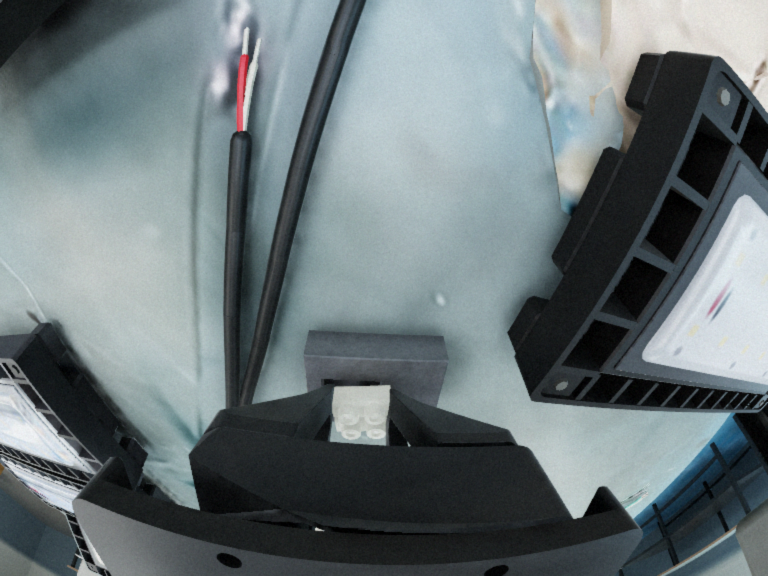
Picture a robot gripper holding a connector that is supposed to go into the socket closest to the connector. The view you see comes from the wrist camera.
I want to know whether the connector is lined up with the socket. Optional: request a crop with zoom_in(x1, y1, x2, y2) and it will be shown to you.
zoom_in(280, 310, 430, 460)
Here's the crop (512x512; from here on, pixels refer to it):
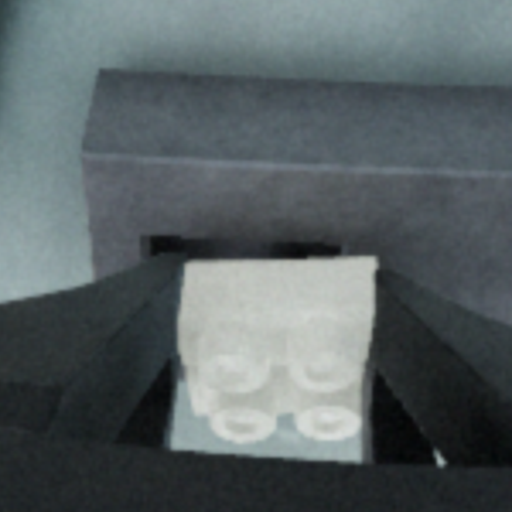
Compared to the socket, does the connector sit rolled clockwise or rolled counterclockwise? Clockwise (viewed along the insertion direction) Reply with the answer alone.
Counterclockwise
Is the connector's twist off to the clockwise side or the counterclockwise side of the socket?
counterclockwise
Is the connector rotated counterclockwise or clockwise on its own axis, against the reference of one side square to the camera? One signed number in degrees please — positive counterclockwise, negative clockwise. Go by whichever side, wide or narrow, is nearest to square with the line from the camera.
5
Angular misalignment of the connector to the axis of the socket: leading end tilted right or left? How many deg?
0°
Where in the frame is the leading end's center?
[284, 306]
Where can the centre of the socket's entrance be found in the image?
[242, 299]
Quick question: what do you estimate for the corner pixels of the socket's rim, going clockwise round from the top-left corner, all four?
[139, 234], [347, 244], [336, 356], [147, 346]
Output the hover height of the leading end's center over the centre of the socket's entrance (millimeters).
1.0
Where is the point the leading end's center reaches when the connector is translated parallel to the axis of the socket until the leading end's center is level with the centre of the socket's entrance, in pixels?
[284, 299]
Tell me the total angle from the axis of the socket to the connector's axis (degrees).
1
